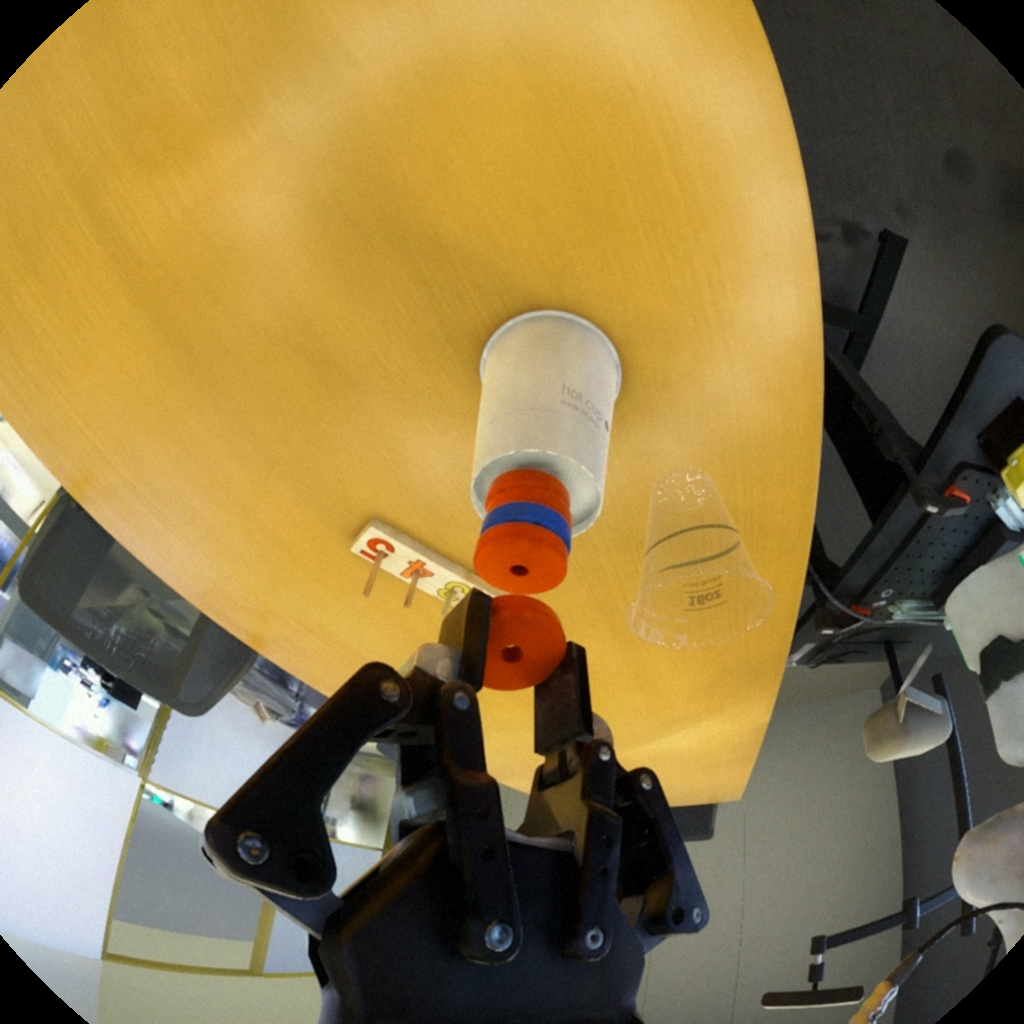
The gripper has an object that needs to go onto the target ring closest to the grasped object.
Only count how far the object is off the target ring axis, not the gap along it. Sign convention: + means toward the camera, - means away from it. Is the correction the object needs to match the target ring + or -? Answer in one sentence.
The correction is -.
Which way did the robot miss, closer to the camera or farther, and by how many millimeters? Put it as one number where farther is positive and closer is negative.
-2.3 mm
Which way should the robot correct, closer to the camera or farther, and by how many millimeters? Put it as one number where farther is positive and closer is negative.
+2.3 mm
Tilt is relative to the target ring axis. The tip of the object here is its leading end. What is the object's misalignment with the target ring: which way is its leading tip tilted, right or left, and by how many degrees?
Left, 11 degrees
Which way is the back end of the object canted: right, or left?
It's canted right.
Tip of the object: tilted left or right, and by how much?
Left by 11°
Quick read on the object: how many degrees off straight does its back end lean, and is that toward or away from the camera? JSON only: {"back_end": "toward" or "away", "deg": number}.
{"back_end": "toward", "deg": 26}
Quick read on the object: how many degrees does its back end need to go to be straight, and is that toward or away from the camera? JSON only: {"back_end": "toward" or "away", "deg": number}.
{"back_end": "away", "deg": 26}
